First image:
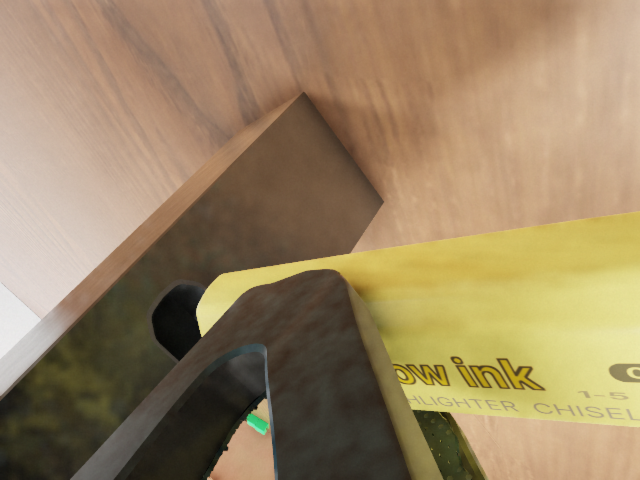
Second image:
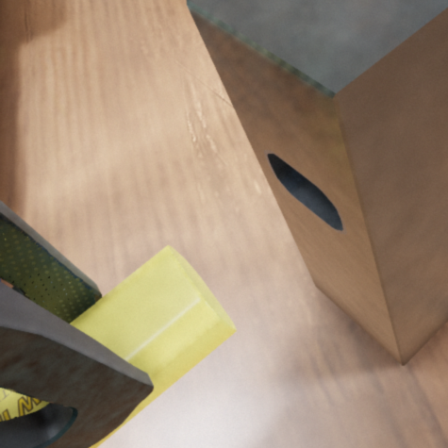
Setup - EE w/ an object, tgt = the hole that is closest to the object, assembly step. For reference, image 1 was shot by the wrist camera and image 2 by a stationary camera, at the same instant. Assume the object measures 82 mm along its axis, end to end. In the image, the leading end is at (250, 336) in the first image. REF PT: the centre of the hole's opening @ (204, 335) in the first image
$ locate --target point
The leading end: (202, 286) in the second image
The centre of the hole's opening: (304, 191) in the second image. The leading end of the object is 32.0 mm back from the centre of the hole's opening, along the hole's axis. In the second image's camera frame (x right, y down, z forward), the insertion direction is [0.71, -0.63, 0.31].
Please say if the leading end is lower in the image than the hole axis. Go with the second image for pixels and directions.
yes

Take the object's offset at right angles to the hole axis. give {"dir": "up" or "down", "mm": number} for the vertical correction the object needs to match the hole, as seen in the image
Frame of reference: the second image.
{"dir": "up", "mm": 2}

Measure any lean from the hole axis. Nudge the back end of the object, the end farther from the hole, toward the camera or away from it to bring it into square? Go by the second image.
Toward the camera

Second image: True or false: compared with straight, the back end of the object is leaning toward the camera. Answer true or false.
false

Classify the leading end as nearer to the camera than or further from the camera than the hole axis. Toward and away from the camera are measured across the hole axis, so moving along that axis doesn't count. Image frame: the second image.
nearer

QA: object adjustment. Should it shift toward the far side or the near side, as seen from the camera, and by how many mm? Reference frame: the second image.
Far side, 7 mm

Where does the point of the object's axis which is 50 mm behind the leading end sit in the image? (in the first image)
(557, 327)

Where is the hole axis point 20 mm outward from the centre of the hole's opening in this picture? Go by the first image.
(249, 336)

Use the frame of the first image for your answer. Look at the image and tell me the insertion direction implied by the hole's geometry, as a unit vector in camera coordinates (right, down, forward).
[-0.64, 0.14, 0.76]

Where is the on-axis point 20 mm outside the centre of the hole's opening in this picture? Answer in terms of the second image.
(238, 246)

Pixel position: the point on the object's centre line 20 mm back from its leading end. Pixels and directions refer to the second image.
(123, 350)

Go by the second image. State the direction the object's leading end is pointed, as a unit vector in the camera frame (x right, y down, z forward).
[0.75, -0.64, 0.17]

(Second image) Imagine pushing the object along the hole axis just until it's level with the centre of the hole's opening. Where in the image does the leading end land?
(315, 192)

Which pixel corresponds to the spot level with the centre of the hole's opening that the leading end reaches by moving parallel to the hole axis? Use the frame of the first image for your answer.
(174, 335)

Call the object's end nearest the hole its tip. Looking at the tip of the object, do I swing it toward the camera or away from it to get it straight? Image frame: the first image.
Away

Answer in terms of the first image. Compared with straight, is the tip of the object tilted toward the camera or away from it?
The tip is tilted 8.2° toward the camera.

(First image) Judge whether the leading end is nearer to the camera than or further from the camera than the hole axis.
nearer

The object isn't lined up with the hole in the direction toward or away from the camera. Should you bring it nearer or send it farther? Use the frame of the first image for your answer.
Farther
